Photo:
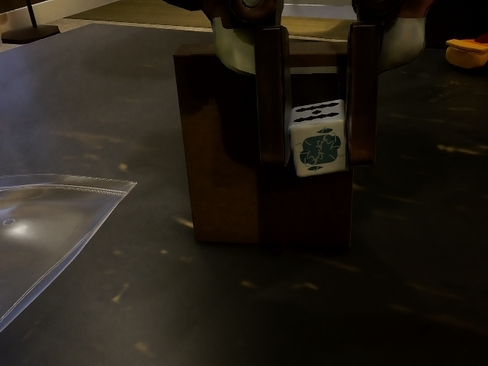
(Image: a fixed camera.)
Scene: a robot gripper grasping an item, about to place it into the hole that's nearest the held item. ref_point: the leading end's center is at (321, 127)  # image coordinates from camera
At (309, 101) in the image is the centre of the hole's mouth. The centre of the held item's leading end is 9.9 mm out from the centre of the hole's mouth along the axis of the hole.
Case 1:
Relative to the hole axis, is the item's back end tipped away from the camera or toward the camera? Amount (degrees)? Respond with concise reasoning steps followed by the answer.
If it were straight, the item would be seen about 23° from end-on
It's seen about 23° from end-on
Its back end leans 23 - 23 = 0°
Final answer: 0 degrees
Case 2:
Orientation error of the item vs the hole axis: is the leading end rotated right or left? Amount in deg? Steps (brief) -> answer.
Leading end at (321, 127)
10 mm back along its center line: (320, 141)
If it were straight, that would be at (320, 141)
The difference has a component of 0.2 px right
At about 3.58 px/mm, that's 0.2 / 3.58 = 0.1 mm
Its back end leans asin(0.1 / 10) = 1° that way, so its leading end points left
Final answer: Left, 1 degree
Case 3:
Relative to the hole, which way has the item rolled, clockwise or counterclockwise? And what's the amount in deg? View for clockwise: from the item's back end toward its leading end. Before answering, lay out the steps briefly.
Across its leading end, its midline runs from (295, 131) to (348, 123)
Matched to the hole, that would run from (295, 127) to (348, 127)
So it's rolled about 9° counterclockwise
Final answer: Counterclockwise, 9 degrees
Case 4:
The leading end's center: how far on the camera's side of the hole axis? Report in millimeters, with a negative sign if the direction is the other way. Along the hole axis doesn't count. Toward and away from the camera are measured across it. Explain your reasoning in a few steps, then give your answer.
Leading end at (321, 127), hole at (309, 101)
Gap along the axis ≈ 9.9 mm
Pushed straight in, it lands at (322, 114)
Its miss has a component of 12.0 px away from the camera
Scale that way ≈ 3.02 px/mm
Offset = 12.0 / 3.02 = 4.0 mm
Final answer: -4.0
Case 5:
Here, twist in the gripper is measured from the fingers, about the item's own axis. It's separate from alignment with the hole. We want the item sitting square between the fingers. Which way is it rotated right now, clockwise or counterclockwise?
Right now it's rotated counterclockwise, by 8°.
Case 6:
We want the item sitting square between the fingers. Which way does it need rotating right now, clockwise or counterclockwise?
It needs rotating clockwise, by 8°.
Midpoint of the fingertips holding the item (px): (317, 159)
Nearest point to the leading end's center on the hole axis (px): (308, 113)
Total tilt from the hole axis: 0 degrees
